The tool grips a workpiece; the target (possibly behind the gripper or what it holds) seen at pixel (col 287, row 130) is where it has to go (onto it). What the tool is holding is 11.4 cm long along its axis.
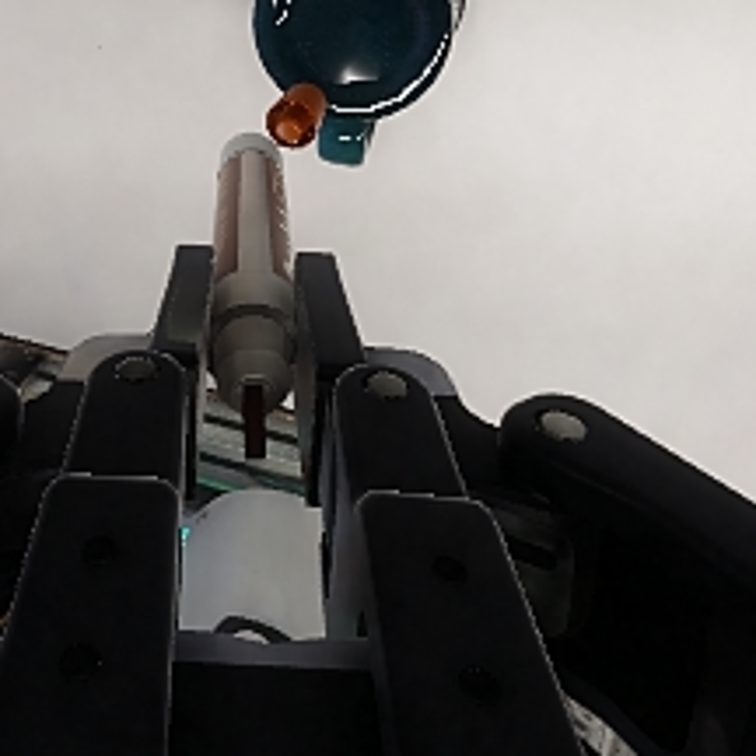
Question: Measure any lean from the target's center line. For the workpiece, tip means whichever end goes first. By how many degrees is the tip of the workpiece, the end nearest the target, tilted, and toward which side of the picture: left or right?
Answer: 17° to the left
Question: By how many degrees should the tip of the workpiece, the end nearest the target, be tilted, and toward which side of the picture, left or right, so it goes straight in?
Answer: 17° to the right
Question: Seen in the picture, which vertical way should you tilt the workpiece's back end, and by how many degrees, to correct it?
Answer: Down, 6°
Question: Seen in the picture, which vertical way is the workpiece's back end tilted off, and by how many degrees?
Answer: Up, 6°
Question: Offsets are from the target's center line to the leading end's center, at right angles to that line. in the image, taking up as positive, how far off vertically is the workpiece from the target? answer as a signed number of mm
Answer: +5 mm
